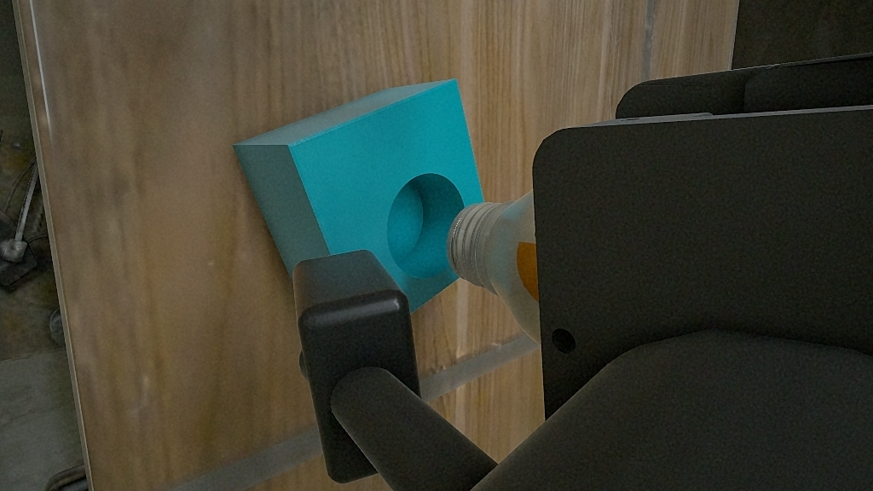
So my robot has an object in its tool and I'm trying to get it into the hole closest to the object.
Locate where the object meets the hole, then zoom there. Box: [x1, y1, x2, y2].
[340, 120, 580, 360]
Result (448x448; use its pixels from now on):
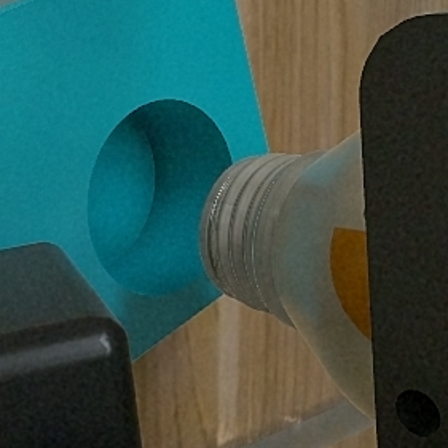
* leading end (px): [251, 228]
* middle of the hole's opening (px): [166, 199]
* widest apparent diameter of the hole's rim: 198 px
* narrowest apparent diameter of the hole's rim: 145 px
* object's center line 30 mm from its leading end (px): [356, 248]
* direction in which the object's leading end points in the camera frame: [-0.65, -0.14, 0.74]
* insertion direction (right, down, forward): [-0.68, -0.15, 0.72]
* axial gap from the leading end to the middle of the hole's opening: 33.5 mm
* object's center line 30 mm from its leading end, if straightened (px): [359, 249]
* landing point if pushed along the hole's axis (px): [154, 209]
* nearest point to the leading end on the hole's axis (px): [263, 216]
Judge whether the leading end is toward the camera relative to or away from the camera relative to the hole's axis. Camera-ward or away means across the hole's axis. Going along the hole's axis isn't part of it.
toward
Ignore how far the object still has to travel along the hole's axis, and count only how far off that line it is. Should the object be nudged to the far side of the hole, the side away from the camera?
Yes
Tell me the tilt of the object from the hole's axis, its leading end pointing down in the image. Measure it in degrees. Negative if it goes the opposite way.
0
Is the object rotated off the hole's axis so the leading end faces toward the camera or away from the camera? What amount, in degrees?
away, 2°
